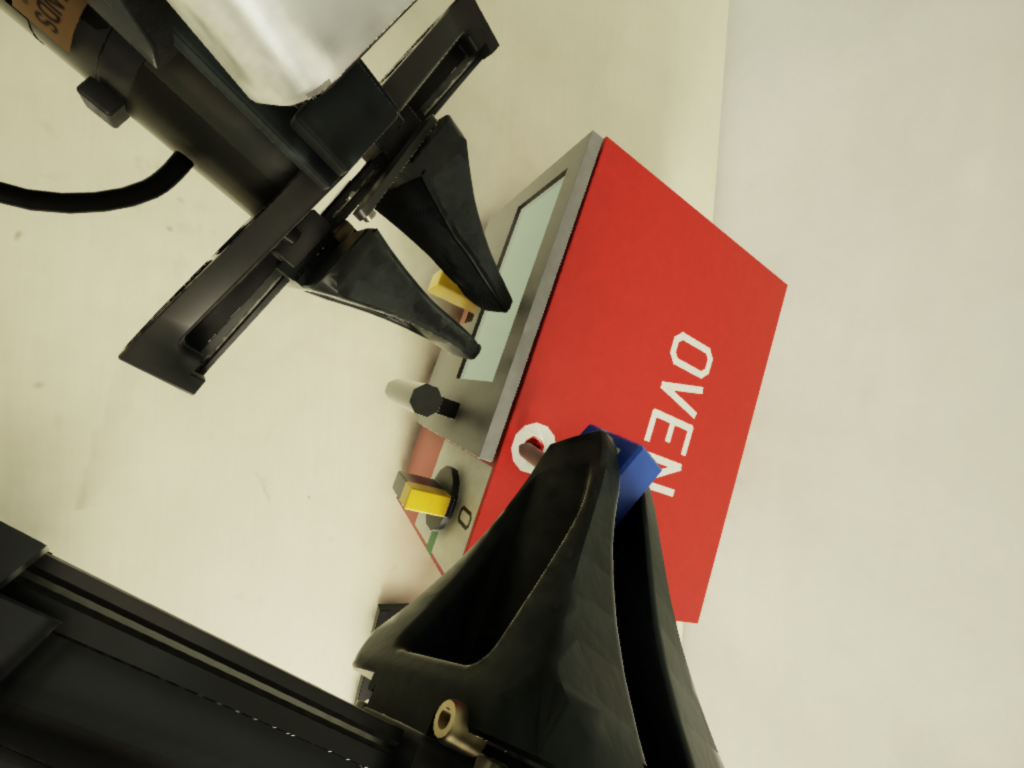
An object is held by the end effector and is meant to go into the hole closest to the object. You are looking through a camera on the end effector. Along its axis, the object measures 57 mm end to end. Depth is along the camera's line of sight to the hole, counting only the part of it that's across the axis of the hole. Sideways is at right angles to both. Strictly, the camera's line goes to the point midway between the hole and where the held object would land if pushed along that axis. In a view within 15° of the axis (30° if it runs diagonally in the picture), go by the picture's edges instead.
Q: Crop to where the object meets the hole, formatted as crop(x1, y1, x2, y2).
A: crop(470, 390, 580, 500)
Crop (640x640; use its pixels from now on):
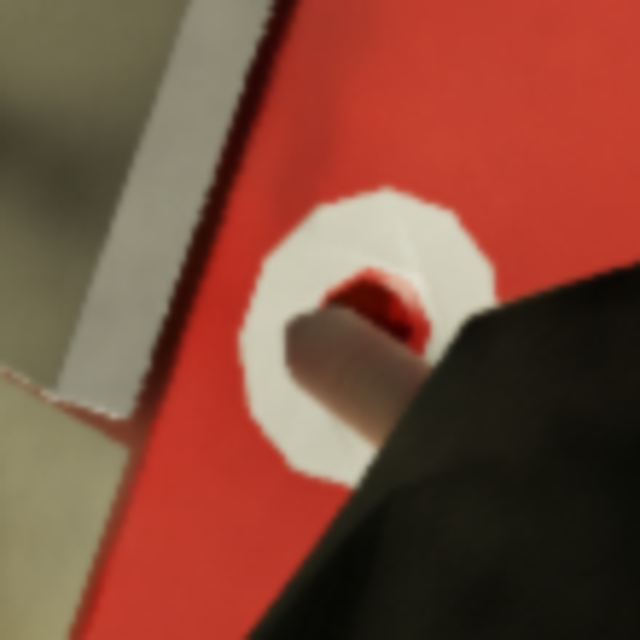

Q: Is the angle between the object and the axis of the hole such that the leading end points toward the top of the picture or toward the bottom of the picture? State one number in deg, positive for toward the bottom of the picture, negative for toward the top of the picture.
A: -7

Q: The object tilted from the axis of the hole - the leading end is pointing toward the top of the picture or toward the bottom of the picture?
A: up

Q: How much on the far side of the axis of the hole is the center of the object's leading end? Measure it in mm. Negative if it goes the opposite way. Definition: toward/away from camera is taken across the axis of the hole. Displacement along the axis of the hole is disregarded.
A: -7.7

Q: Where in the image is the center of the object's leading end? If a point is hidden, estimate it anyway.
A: [297, 329]

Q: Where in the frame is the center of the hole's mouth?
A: [374, 338]

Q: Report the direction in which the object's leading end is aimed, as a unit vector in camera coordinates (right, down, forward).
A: [-0.37, -0.14, 0.92]

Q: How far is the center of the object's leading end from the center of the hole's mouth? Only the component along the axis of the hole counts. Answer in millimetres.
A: 3.1 mm

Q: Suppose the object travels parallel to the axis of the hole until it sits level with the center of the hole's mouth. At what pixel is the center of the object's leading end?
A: [276, 320]
